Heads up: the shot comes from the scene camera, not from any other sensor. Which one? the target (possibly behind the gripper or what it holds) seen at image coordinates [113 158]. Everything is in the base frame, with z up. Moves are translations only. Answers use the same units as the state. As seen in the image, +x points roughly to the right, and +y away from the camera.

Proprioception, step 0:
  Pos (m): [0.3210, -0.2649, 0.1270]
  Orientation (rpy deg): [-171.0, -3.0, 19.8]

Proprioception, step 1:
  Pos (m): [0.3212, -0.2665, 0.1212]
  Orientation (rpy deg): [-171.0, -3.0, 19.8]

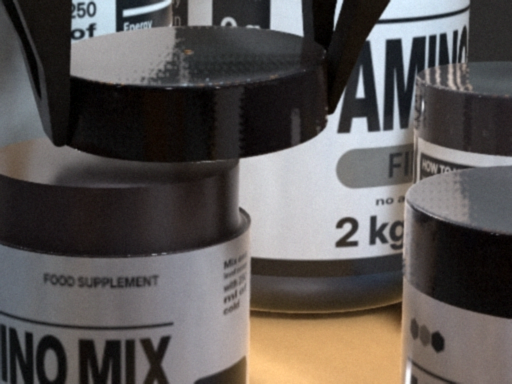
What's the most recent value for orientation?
[-171.0, -3.0, 19.8]
